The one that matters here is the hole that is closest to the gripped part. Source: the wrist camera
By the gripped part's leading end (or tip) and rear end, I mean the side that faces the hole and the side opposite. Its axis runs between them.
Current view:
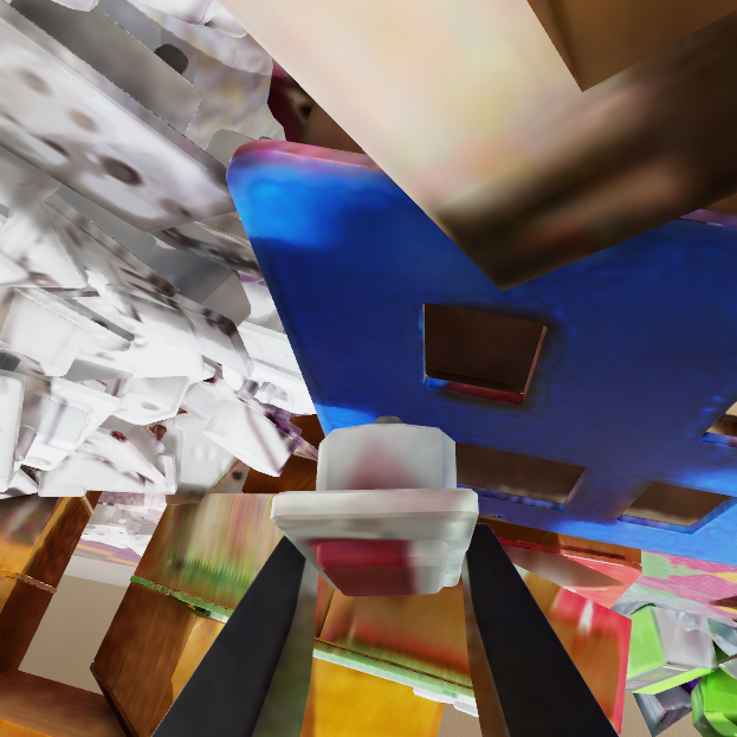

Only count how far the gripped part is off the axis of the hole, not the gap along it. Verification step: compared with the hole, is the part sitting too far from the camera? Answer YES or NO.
NO

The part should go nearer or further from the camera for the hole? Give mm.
Further, 1.6 mm.

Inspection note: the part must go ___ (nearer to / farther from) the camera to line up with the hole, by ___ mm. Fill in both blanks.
Farther from, 1.6 mm

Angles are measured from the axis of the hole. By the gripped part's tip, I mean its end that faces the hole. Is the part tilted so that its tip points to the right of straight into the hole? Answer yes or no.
no

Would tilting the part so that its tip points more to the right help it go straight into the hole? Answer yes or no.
yes

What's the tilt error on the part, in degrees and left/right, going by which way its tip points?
13° left

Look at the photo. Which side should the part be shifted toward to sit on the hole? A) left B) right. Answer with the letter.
B

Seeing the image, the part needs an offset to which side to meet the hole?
The right

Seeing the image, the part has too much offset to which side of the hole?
The left
